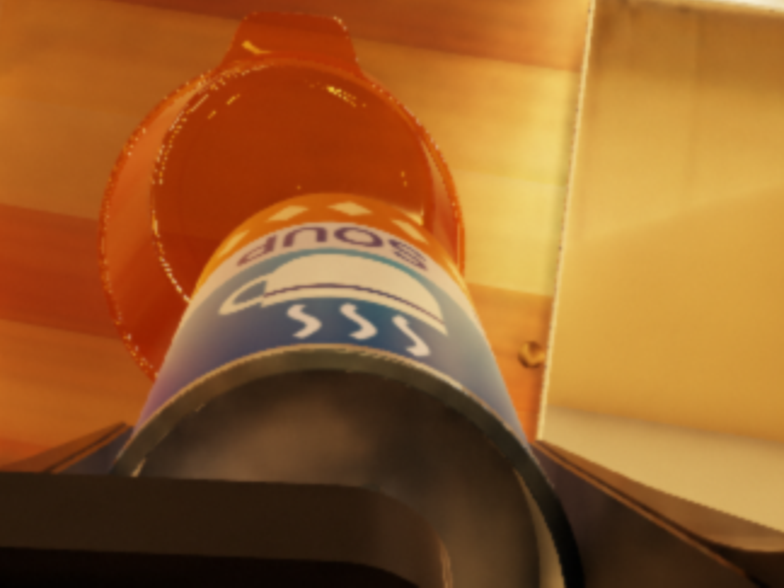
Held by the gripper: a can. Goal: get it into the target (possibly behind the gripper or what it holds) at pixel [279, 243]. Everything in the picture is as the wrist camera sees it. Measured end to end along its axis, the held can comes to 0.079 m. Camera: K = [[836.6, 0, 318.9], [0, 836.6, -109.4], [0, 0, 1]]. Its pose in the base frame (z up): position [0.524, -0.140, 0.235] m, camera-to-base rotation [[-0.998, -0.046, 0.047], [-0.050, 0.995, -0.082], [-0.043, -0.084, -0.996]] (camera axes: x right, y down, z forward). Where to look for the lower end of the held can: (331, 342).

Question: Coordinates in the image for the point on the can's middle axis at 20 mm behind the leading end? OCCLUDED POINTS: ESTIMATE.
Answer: (330, 388)
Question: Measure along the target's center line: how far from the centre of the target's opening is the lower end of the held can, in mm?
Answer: 2.5 mm
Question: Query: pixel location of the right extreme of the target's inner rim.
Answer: (455, 274)
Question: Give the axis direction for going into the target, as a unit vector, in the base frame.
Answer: [0.00, 0.00, -1.00]
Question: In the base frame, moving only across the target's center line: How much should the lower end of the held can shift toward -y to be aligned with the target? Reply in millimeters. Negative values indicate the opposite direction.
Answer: 19.6
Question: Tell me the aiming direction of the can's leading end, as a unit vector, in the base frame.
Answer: [0.02, 0.00, -1.00]
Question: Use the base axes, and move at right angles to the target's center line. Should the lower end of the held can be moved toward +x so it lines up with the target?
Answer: Yes
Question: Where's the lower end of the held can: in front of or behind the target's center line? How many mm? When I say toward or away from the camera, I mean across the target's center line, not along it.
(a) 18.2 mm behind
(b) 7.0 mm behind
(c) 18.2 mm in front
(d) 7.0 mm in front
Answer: a
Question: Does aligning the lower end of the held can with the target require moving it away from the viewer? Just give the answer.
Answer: No
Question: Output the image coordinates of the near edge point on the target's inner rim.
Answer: (306, 66)
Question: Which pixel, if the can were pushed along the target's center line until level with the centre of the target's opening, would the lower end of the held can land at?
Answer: (331, 337)
